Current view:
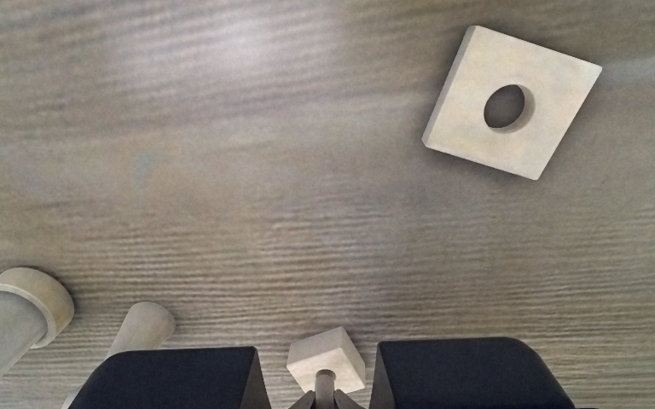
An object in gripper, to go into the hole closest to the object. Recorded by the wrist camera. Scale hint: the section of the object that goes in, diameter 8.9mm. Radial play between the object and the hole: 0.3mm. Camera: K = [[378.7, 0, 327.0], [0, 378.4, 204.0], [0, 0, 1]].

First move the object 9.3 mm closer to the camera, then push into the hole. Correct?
No. That move goes the wrong way. Swing the object's tail end 2 deg left and 28 deg farther from the camera, pivoting on its leading end. Move the object 9.3 mm farther from the camera. Then push it straight in.
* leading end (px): [324, 383]
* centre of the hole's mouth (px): [325, 377]
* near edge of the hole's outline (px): [326, 369]
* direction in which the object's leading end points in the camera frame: [-0.01, 0.04, 1.00]
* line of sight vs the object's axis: 23 deg
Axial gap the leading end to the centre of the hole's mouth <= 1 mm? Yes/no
no
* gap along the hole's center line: 11.7 mm
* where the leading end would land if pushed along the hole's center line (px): [326, 363]
